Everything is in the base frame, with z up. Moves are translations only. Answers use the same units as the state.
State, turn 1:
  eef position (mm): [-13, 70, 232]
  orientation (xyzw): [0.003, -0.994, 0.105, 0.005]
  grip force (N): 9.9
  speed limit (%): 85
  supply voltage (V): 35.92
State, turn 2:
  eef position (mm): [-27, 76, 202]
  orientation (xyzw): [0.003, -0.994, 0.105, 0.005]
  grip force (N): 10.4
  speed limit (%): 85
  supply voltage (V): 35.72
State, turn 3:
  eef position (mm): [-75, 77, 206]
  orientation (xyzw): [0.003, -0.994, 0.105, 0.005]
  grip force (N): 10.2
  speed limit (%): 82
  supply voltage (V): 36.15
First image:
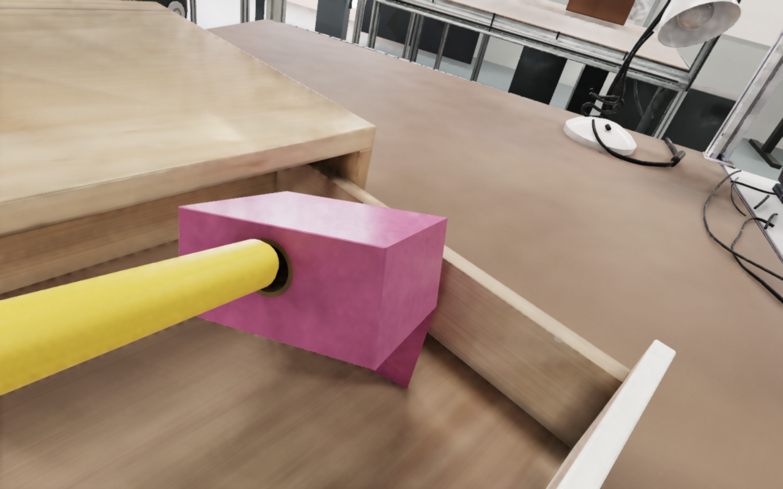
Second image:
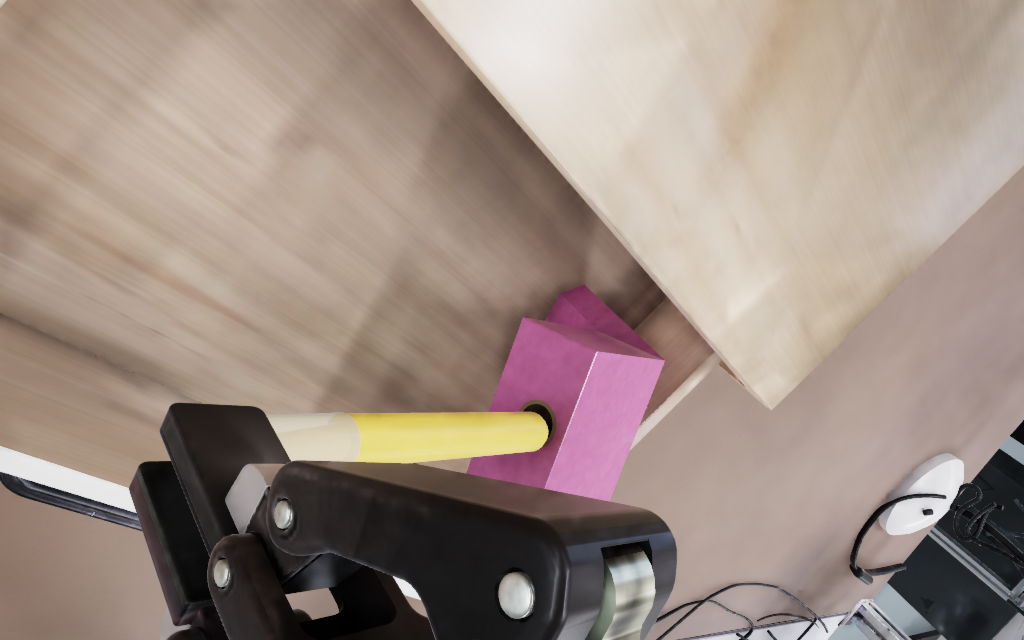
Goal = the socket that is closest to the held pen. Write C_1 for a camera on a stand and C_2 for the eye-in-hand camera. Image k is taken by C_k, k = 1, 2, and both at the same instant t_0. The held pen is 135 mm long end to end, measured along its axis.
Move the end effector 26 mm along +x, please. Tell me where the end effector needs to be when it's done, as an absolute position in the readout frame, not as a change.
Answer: [-49, 77, 206]
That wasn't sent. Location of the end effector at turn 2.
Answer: [-27, 76, 202]
